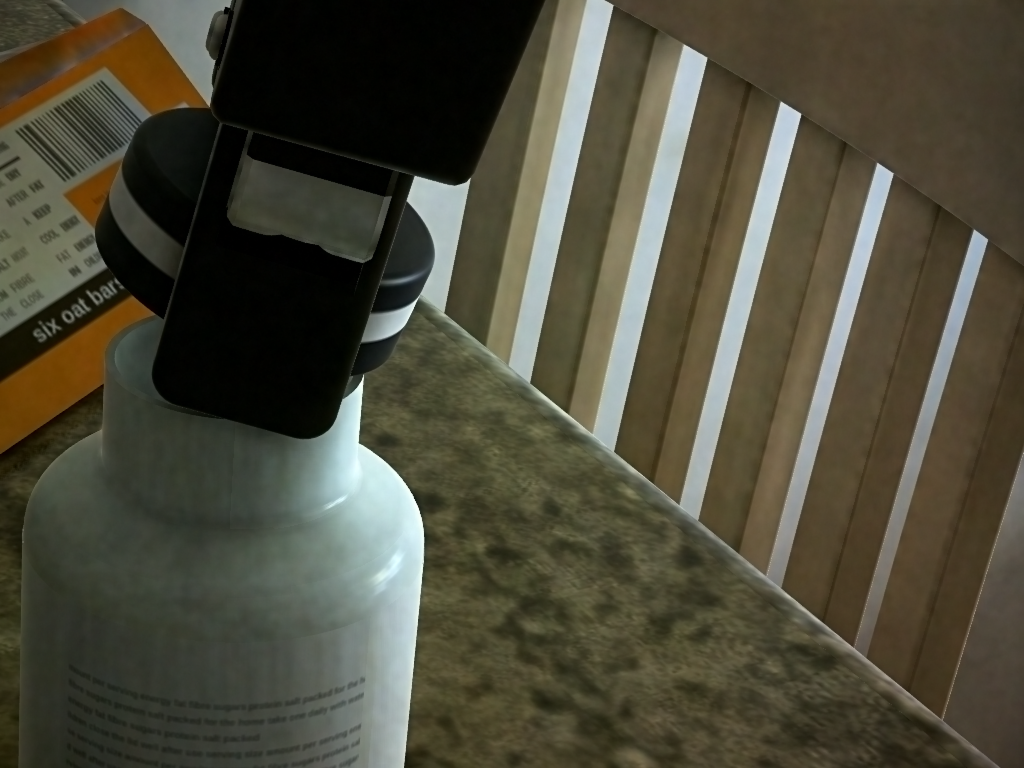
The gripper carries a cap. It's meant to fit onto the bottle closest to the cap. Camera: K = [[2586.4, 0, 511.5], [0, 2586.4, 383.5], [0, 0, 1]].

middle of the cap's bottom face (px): (245, 286)
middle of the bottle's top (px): (235, 360)
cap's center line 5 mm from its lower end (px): (260, 253)
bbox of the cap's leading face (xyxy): [93, 199, 393, 380]
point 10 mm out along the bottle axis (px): (239, 286)
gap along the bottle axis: 6.6 mm
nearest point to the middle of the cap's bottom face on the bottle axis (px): (238, 311)
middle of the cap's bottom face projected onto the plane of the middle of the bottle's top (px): (242, 335)
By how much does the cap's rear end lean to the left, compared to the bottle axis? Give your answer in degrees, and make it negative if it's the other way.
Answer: -19
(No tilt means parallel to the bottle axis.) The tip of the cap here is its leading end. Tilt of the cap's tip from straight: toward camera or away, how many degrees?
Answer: Away, 2°
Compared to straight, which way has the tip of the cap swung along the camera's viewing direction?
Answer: Away from the camera
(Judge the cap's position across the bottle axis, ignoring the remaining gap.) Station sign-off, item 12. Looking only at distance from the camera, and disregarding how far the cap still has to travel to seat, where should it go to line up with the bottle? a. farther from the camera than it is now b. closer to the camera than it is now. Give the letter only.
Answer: b
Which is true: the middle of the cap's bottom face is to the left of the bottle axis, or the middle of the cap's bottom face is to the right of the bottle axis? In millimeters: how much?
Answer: 0.8 mm right
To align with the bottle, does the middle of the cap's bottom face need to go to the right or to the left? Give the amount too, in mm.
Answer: 0.8 mm left
